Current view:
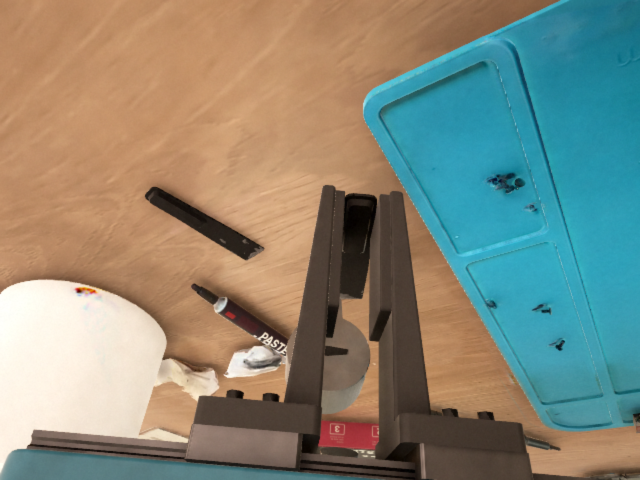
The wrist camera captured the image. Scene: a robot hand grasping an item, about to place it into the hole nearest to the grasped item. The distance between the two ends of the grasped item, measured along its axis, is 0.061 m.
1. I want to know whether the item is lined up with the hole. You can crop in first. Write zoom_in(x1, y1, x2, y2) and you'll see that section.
zoom_in(240, 210, 430, 400)
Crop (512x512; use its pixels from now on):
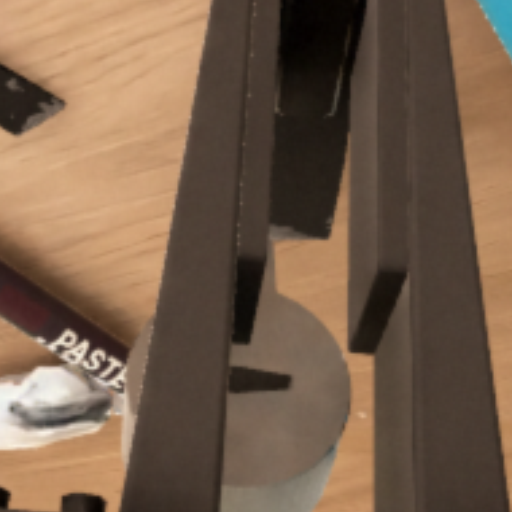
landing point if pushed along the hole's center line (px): [261, 329]
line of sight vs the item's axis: 32°
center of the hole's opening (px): [238, 379]

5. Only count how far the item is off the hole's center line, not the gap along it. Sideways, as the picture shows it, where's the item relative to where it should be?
Too far right

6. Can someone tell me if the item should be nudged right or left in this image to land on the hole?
It should be nudged left.
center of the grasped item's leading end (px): [279, 240]

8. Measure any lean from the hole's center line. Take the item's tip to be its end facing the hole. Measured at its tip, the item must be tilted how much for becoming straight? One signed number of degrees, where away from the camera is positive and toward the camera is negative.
-3°

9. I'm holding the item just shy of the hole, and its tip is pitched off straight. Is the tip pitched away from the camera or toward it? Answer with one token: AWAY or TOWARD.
AWAY

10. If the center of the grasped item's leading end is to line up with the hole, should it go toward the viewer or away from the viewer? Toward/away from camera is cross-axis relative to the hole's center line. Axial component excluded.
toward

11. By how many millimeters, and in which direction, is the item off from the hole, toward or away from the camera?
10 mm away from the camera
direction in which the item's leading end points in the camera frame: [-0.06, 0.63, 0.78]
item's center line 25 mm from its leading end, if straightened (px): [299, 138]
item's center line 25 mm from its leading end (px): [297, 144]

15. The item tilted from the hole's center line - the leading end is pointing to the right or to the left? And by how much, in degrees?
0°
